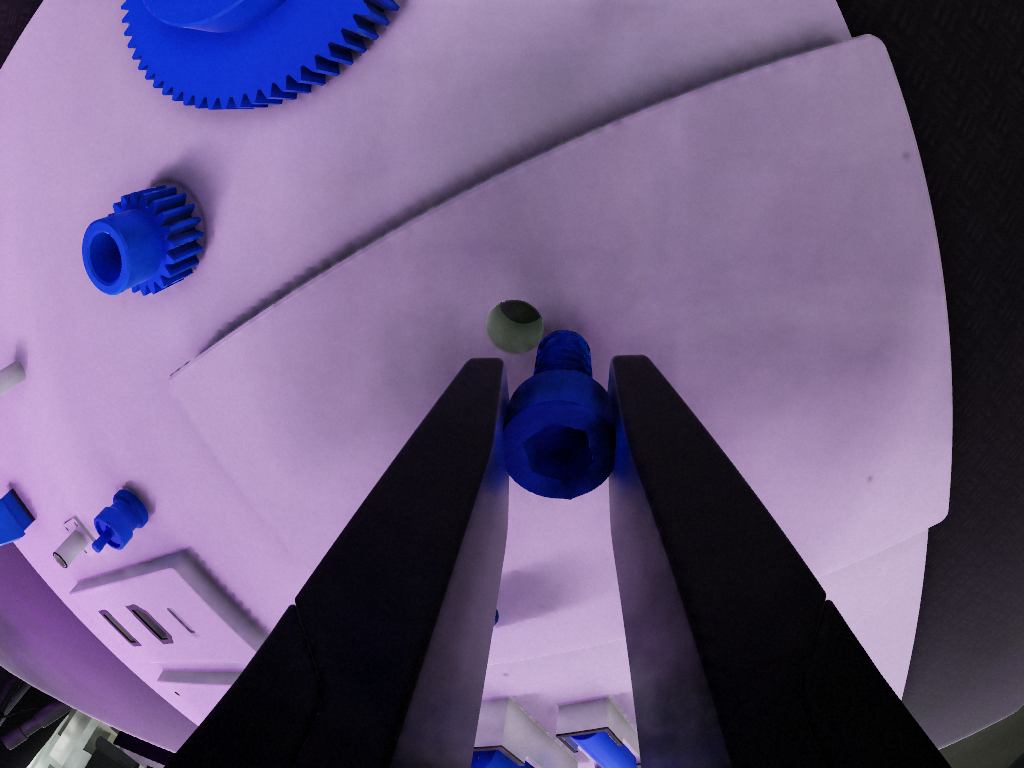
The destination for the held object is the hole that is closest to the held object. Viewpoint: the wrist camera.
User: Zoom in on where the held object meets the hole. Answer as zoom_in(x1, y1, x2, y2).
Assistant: zoom_in(410, 290, 700, 580)
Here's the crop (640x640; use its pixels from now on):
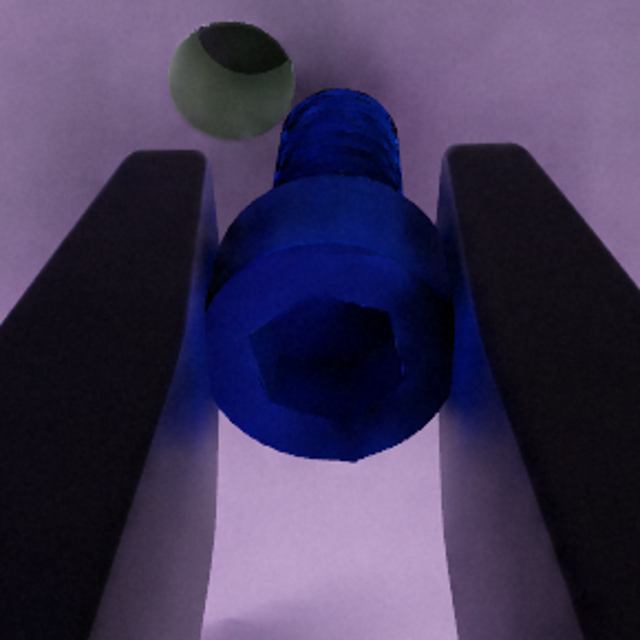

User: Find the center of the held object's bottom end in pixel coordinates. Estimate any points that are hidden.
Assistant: [339, 140]

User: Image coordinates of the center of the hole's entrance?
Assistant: [230, 82]

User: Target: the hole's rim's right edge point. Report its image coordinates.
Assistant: [292, 93]

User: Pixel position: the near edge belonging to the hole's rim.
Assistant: [240, 23]

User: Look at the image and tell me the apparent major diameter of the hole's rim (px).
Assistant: 125 px

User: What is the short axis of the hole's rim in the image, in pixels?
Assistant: 115 px

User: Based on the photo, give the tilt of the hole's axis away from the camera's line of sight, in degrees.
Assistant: 21°

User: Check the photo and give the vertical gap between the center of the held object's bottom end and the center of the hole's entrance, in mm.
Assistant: 3.0 mm

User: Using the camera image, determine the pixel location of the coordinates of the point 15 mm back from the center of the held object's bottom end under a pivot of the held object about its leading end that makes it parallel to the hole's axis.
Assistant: [332, 242]

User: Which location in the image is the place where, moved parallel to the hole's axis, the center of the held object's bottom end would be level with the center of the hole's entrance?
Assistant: [340, 124]

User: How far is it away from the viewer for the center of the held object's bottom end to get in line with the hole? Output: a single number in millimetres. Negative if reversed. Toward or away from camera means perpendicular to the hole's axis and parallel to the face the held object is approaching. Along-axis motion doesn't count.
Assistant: -1.7

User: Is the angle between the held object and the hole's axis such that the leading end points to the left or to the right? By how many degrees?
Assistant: 0°

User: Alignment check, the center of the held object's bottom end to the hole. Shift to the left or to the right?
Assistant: Left

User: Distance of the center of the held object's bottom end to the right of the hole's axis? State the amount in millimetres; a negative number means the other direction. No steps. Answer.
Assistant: +8.3
